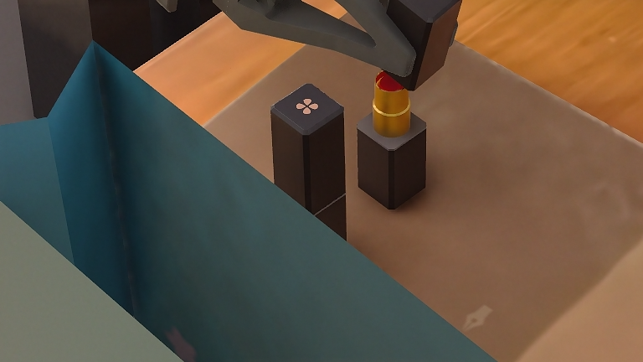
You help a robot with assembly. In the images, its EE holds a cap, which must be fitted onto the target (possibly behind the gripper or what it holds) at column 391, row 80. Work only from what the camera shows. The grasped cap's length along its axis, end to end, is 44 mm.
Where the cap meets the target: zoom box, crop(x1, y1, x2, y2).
crop(310, 0, 470, 160)
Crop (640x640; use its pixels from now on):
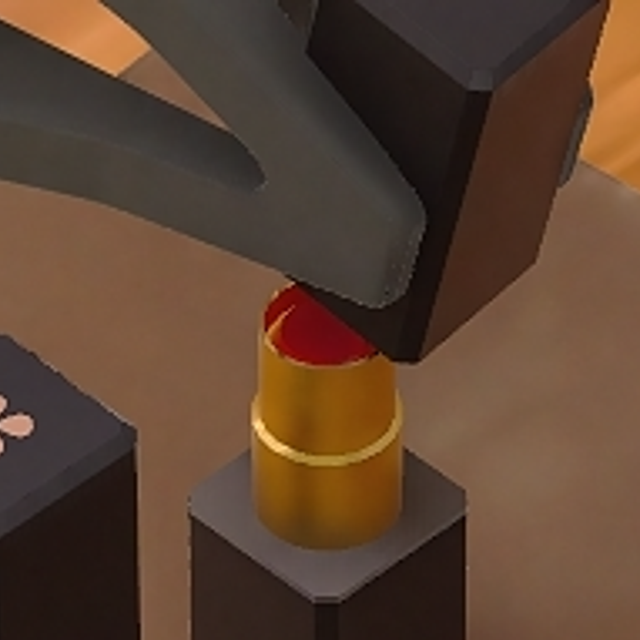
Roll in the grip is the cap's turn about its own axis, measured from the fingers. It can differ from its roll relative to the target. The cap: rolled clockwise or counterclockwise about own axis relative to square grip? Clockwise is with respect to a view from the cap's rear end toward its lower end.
counterclockwise
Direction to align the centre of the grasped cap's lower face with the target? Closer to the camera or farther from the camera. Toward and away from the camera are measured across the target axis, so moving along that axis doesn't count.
closer
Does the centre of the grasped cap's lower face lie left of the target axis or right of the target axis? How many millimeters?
right, 6.4 mm
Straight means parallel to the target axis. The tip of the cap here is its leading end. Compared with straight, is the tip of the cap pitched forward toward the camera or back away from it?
The tip is pitched back away from the camera.
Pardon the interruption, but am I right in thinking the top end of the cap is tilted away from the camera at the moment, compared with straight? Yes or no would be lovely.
No
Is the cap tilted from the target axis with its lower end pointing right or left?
left
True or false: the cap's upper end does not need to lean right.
true
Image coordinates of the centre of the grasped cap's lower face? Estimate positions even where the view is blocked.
[395, 247]
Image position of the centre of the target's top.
[327, 322]
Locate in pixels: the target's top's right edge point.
[396, 322]
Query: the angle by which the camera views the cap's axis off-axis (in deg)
37.5°
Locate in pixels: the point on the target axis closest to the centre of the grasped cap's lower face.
[327, 256]
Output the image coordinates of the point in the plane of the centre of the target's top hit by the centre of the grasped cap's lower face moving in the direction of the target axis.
[395, 312]
